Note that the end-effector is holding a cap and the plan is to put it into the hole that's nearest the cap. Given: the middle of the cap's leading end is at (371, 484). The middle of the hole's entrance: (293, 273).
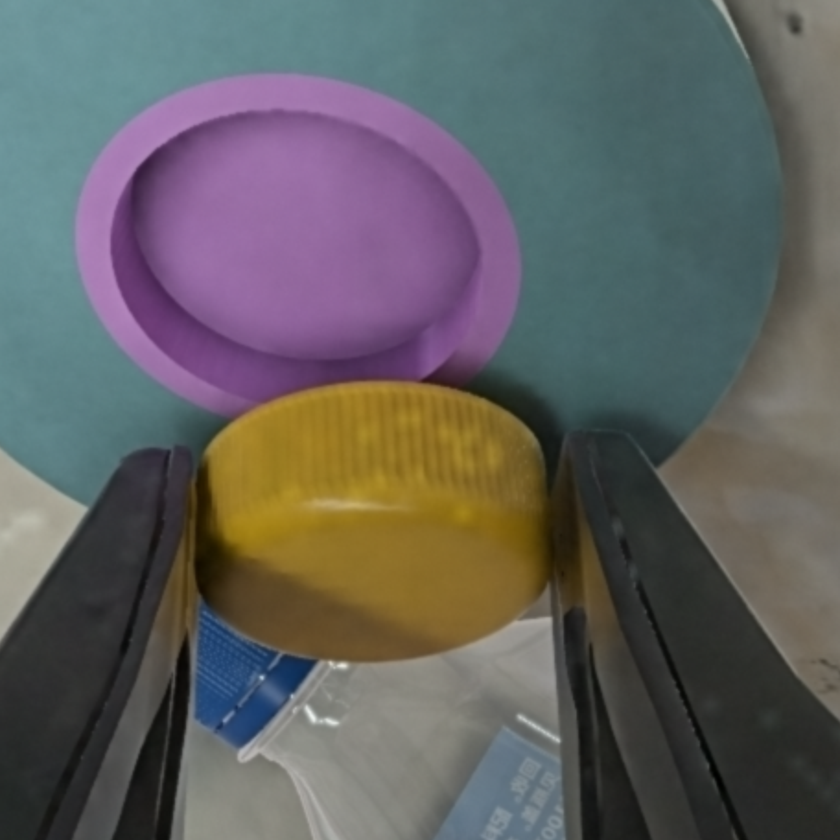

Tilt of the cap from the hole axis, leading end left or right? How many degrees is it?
8 deg left
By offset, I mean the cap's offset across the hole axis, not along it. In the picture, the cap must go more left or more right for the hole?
More left
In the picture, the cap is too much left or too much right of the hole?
Too much right
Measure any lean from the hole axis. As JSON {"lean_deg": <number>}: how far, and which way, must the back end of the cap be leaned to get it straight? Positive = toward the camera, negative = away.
{"lean_deg": 8}
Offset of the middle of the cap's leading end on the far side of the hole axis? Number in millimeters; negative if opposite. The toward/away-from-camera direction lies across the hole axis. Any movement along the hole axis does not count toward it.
17.1
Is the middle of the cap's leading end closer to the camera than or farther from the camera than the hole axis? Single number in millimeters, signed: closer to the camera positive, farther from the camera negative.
-17.1
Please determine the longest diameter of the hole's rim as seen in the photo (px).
375
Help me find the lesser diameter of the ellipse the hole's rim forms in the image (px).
294
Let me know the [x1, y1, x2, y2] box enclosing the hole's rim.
[111, 109, 482, 409]
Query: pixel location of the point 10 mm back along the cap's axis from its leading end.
(375, 583)
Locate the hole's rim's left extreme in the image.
(110, 240)
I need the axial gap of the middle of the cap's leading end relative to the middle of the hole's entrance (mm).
6.3
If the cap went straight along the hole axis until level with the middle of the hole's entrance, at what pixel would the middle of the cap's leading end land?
(377, 435)
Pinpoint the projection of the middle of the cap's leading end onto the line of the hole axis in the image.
(282, 320)
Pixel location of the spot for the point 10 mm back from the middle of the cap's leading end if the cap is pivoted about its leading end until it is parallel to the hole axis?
(359, 573)
